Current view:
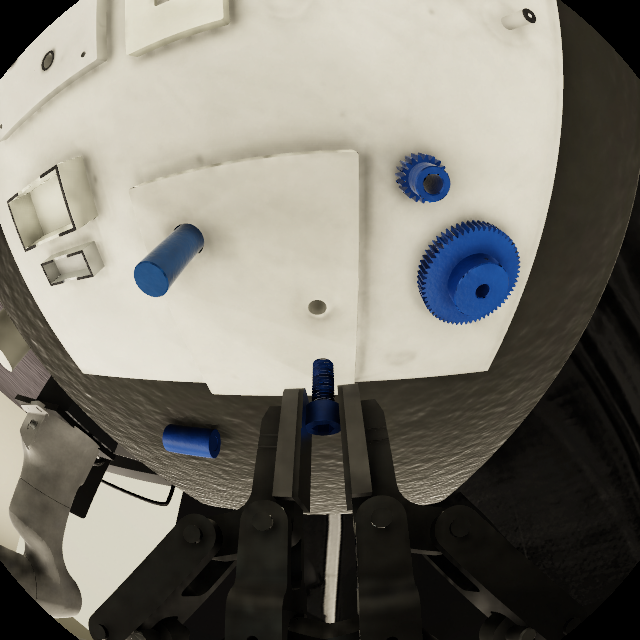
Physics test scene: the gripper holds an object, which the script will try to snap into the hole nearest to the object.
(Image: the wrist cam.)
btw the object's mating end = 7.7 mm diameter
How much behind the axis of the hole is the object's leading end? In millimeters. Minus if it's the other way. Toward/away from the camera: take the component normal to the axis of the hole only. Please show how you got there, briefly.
Leading end at (323, 364), hole at (317, 307)
Gap along the axis ≈ 42.0 mm
Pushed straight in, it lands at (323, 299)
Its miss has a component of 8.1 px toward the viewer
Scale that way ≈ 1.63 px/mm
Offset = 8.1 / 1.63 = 5.0 mm
=> -5.0
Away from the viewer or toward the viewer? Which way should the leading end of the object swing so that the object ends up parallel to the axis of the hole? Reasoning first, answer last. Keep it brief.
Leading end at (323, 364)
20 mm back along its center line: (323, 411)
If it were straight, that would be at (322, 409)
The difference has a component of 2.1 px away from the viewer
At about 1.59 px/mm, that's 2.1 / 1.59 = 1.3 mm
Its rear end leans asin(1.3 / 20) = 4° that way, so its leading end points toward the viewer
=> away
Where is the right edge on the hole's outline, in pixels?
(326, 307)
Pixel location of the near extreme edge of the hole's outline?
(317, 300)
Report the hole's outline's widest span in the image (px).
18
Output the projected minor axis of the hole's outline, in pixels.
14
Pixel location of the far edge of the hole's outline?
(317, 314)
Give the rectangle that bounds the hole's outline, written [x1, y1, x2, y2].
[308, 300, 326, 314]
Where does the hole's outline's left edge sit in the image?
(308, 307)
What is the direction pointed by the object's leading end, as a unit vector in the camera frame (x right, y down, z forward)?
[0.00, -0.68, 0.73]
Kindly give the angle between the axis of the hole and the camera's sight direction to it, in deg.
37
